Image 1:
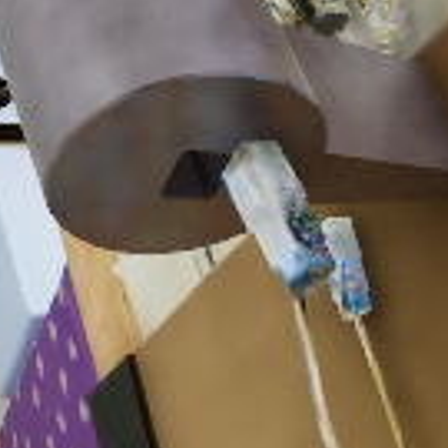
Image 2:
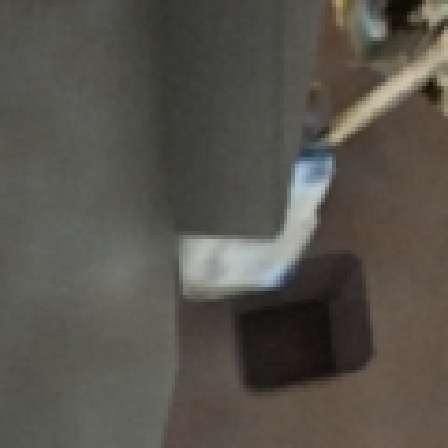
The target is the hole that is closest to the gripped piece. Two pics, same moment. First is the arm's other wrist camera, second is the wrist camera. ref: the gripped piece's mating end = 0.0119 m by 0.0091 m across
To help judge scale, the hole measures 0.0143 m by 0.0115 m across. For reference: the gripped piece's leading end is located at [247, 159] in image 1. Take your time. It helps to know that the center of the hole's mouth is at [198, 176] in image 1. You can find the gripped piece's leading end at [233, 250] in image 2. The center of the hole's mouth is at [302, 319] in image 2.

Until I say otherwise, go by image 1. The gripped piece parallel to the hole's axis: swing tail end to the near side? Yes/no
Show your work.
If it were straight, the gripped piece would be seen about 55° from end-on
It's seen about 57° from end-on
Its tail end leans 57 - 55 = 2° to the far side, so its leading end points to the near side
Final answer: yes

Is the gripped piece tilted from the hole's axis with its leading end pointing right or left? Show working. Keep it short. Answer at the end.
Leading end at [247, 159]
50 mm back along its center line: [369, 372]
If it were straight, that would be at [344, 382]
The difference has a component of 27.3 px right
At about 5.68 px/mm, that's 27.3 / 5.68 = 4.8 mm
Its tail end leans asin(4.8 / 50) = 6° that way, so its leading end points left
Final answer: left

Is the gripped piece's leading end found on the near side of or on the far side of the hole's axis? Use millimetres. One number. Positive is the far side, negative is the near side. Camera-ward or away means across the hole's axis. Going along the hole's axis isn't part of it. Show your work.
Image 1: leading end at [247, 159], hole at [198, 176]
Image 2: leading end at [233, 250], hole at [302, 319]
Let g be the gap along the axis, d the offset away from image 1's camera, and s the offset to the right in image 1
s ≈ 10.0 mm
In image 1 it looks -0.1 mm out along the axis: 0.82 g + 0.57 d - 0.02 s = -0.1
In image 2 it looks 0.5 mm out along the axis: 0.3 g + 0.95 d + 0.11 s = 0.5
Solving: g = 0.7 mm, d = -0.9 mm
Final answer: -0.9

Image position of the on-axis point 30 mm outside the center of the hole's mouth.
[251, 306]

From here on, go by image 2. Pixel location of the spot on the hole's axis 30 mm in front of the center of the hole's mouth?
[367, 228]

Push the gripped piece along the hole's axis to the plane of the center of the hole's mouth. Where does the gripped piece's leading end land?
[232, 252]

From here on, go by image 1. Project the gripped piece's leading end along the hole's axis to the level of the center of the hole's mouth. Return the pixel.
[246, 156]

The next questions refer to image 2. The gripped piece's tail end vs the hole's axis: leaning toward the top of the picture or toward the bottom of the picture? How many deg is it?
up, 5°
